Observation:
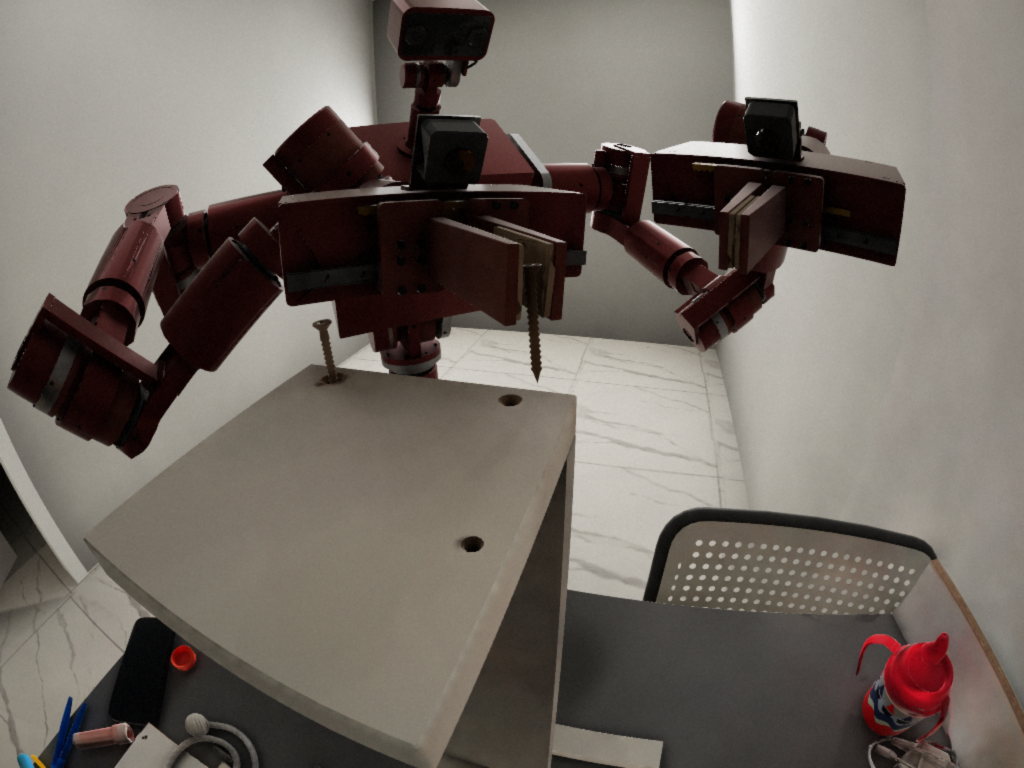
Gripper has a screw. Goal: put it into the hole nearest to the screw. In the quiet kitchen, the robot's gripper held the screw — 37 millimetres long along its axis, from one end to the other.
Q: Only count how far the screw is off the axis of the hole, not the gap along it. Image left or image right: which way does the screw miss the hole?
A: Image right

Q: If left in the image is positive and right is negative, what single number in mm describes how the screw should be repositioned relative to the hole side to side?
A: +8.6 mm

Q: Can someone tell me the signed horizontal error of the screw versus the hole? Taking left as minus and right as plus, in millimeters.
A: +8.6 mm

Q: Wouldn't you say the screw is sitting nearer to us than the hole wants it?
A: No

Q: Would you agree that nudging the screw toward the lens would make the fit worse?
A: No

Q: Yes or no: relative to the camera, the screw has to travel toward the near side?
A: Yes

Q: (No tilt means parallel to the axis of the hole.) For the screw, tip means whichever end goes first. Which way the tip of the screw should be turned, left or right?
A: It should be turned to the left.

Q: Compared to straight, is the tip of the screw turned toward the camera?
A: Yes
